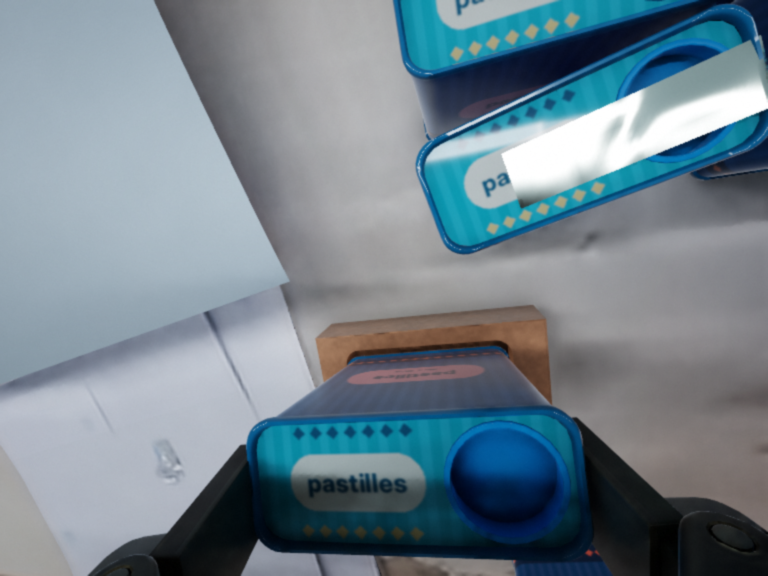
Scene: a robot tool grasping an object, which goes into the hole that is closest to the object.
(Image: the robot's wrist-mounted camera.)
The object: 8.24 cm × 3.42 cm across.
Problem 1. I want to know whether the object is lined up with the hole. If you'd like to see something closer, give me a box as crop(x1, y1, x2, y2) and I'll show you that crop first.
crop(160, 146, 590, 576)
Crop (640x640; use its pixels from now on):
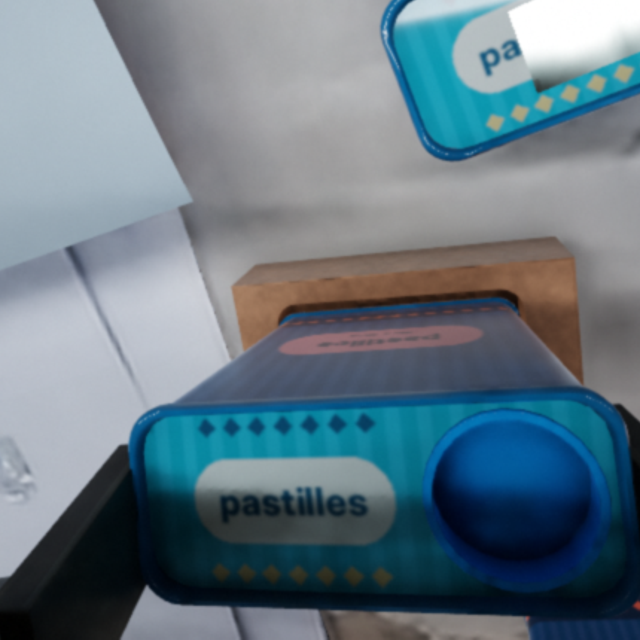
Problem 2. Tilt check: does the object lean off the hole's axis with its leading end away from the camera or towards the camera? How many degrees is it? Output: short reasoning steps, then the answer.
Leading end at (397, 354)
50 mm back along its center line: (384, 408)
If it were straight, that would be at (383, 450)
The difference has a component of 38.5 px towards the camera
At about 3.58 px/mm, that's 38.5 / 3.58 = 10.8 mm
Its back end leans asin(10.8 / 50) = 12° that way, so its leading end points away from the camera
Final answer: Away, 12°
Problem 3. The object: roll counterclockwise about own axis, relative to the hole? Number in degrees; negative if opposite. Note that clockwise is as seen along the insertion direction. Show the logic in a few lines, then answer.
Across its leading end, its midline runs from (282, 361) to (523, 346)
Matched to the hole, that would run from (282, 361) to (523, 346)
So it's rolled about 0°
Final answer: 0
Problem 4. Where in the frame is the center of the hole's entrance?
(399, 348)
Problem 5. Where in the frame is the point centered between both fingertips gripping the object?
(368, 437)
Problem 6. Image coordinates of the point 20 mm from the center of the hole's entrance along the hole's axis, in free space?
(395, 377)
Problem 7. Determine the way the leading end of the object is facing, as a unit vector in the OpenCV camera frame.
[0.19, 0.02, 0.98]
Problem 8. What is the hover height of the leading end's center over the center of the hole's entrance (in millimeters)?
6.2 mm
